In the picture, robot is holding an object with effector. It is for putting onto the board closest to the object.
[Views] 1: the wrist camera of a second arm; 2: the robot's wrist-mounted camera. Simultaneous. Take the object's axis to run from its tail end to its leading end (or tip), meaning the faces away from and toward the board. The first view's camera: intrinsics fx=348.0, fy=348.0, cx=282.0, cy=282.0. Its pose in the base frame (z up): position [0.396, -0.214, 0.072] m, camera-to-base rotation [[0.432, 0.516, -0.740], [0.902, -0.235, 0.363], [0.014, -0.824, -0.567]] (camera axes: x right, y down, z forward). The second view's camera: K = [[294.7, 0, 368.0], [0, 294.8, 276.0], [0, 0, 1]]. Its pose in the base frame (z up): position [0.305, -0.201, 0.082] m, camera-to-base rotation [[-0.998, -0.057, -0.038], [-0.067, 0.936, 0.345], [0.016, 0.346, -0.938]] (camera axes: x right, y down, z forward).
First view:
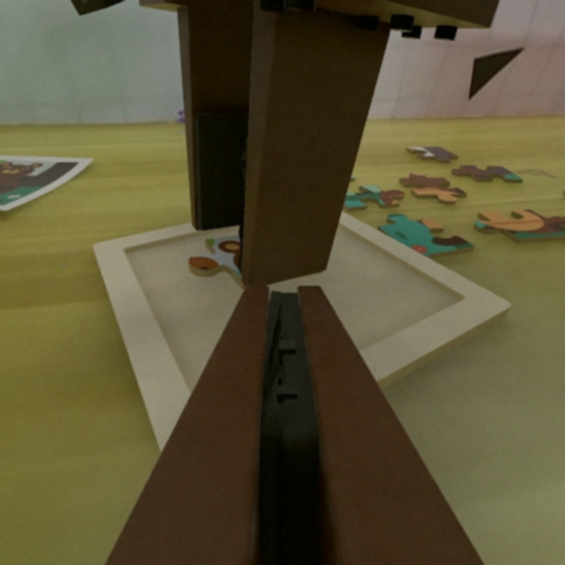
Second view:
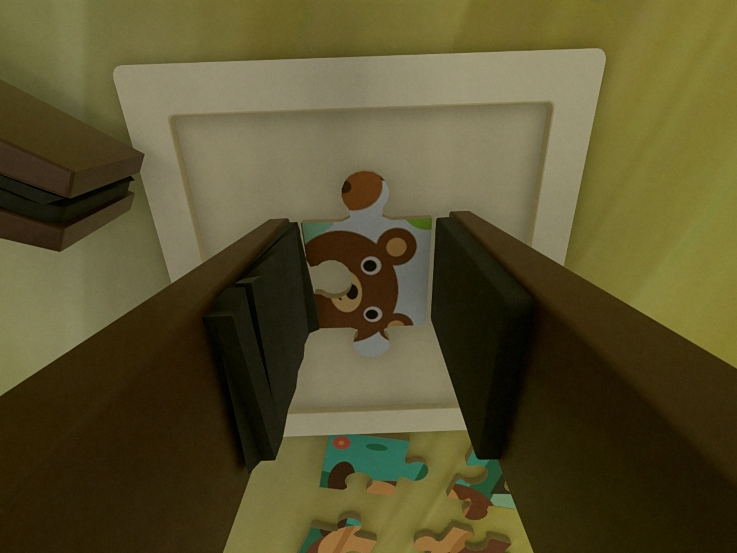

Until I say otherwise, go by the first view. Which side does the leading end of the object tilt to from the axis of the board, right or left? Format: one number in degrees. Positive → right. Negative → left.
-7
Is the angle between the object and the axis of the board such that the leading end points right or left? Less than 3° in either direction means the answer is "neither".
Left
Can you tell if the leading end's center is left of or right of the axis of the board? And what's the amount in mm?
Left, 6 mm
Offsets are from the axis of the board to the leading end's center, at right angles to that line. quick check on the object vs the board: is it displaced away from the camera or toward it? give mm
toward the camera, 3 mm
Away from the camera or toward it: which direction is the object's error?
Toward the camera.
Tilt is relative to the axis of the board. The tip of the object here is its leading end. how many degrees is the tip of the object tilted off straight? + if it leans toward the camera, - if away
+3°
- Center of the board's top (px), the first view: (278, 276)
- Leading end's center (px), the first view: (262, 259)
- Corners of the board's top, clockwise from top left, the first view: (123, 253), (309, 209), (465, 303), (207, 432)
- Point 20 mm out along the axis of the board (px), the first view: (279, 225)
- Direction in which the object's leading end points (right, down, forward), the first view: [-0.13, 0.84, 0.52]
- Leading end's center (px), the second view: (368, 274)
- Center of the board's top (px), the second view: (367, 284)
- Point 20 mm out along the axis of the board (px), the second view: (368, 317)
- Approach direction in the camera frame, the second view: [-0.02, -0.35, 0.94]
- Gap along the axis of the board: 9 mm
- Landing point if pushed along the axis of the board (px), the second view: (368, 263)
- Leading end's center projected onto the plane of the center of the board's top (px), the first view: (262, 280)
